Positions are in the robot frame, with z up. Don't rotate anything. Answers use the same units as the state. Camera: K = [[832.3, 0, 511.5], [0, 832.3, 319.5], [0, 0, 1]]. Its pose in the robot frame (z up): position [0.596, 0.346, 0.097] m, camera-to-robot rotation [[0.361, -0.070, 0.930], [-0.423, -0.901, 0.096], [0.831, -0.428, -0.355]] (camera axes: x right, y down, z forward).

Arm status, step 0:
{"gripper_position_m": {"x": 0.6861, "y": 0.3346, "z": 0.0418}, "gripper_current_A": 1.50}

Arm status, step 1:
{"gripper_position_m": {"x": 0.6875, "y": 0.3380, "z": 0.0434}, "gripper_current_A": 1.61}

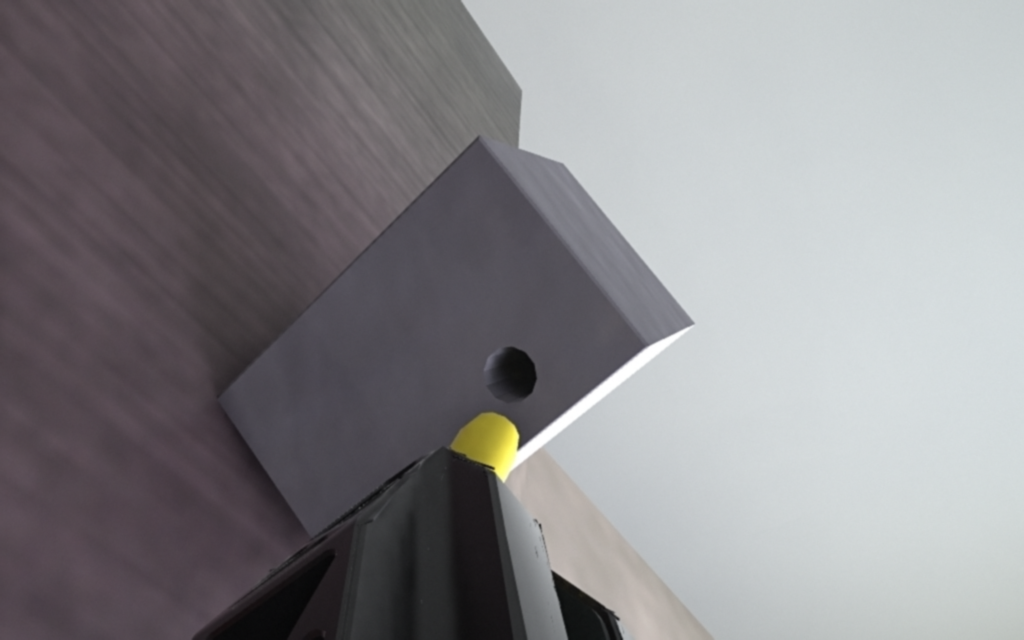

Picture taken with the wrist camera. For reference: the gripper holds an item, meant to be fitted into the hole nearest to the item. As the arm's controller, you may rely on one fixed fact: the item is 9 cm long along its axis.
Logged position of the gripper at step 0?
{"x": 0.6861, "y": 0.3346, "z": 0.0418}
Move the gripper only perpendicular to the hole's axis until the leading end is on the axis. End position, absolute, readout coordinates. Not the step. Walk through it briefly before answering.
Now at {"x": 0.6875, "y": 0.3380, "z": 0.0434}
Move by {"x": 0.0000, "y": 0.0069, "z": -0.0033}
x: 0.6875 + 0.0000 = 0.6875
y: 0.3380 + 0.0069 = 0.3449
z: 0.0434 - 0.0033 = 0.0401
Final answer: {"x": 0.6875, "y": 0.3449, "z": 0.0401}
